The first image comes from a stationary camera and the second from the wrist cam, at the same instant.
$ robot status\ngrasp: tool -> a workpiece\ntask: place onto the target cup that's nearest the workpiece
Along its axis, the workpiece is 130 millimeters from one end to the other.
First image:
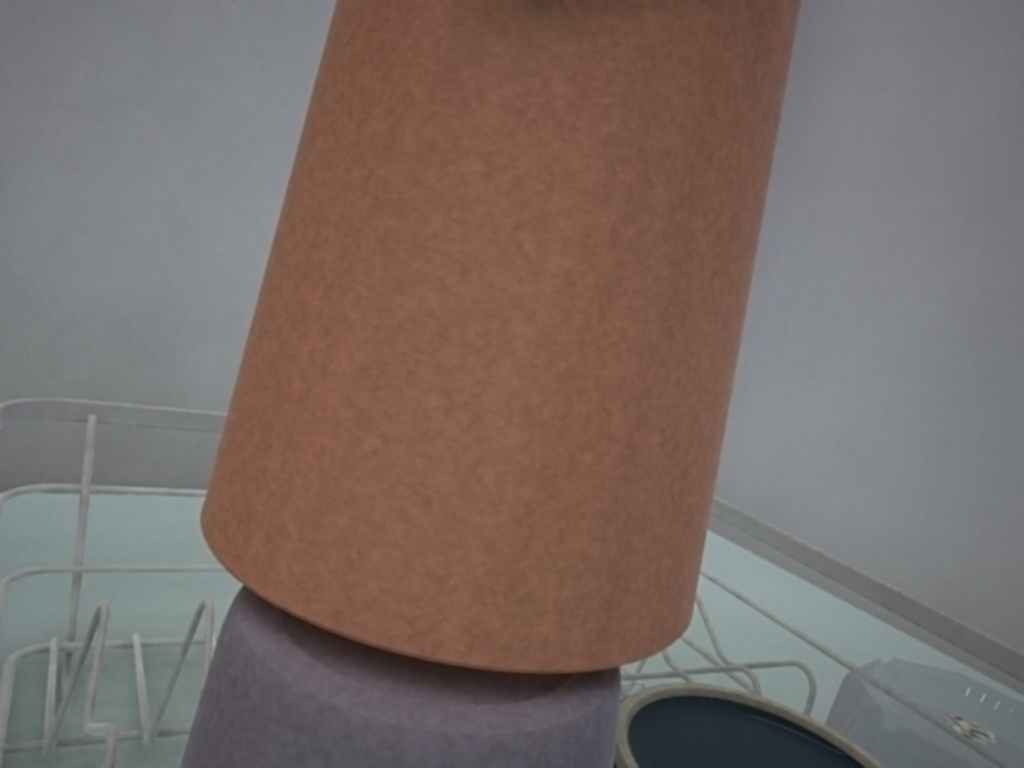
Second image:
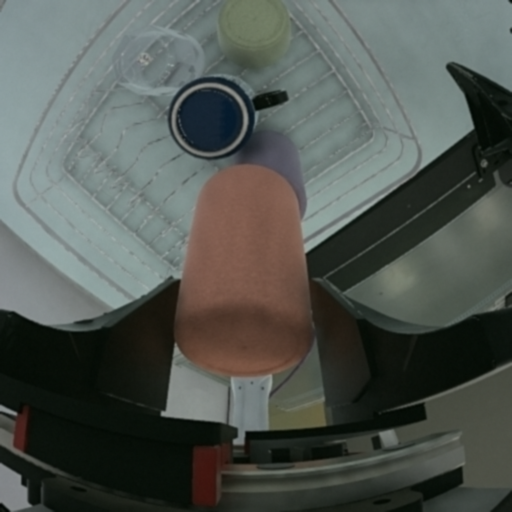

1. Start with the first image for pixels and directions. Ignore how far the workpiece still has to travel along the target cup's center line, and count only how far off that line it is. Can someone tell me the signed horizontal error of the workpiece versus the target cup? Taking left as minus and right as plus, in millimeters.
+0.7 mm
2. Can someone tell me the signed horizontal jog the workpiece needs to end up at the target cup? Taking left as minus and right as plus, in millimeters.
-0.7 mm
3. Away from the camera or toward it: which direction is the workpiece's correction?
Toward the camera.
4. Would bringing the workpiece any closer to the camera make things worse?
No
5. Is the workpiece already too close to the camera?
No
